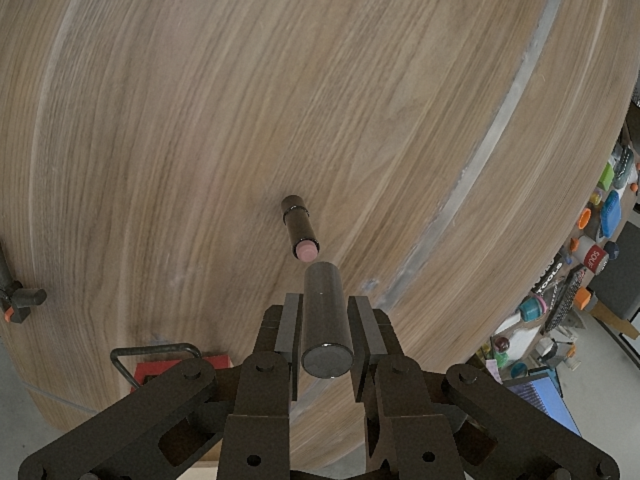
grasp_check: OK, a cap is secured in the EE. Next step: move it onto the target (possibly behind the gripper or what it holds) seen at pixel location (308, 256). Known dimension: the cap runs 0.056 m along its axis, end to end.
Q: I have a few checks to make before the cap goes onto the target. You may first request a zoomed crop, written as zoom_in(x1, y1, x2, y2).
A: zoom_in(280, 230, 400, 350)
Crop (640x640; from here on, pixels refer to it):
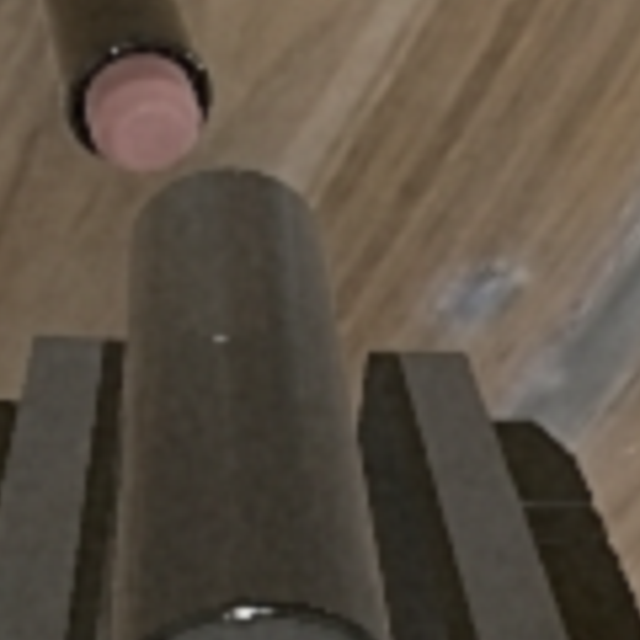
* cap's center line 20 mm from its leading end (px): [233, 379]
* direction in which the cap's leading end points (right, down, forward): [-0.03, -0.39, 0.92]
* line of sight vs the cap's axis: 30.7 degrees
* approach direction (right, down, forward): [-0.21, -0.51, 0.84]

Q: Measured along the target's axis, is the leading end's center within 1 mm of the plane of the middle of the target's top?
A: no
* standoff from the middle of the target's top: 20 mm
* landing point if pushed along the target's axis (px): [184, 139]

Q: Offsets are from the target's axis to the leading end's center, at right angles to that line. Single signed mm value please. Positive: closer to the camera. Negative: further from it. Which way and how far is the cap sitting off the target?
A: -1

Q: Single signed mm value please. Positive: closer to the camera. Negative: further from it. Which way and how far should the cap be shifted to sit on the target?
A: 1

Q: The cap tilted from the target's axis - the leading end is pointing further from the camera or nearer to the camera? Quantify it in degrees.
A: 10.5 degrees further

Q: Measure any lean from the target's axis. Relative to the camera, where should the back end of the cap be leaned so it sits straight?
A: Away from the camera

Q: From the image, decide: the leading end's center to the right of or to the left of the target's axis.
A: right

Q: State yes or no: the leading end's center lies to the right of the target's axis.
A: yes

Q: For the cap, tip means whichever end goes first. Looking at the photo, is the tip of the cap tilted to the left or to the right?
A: To the right.
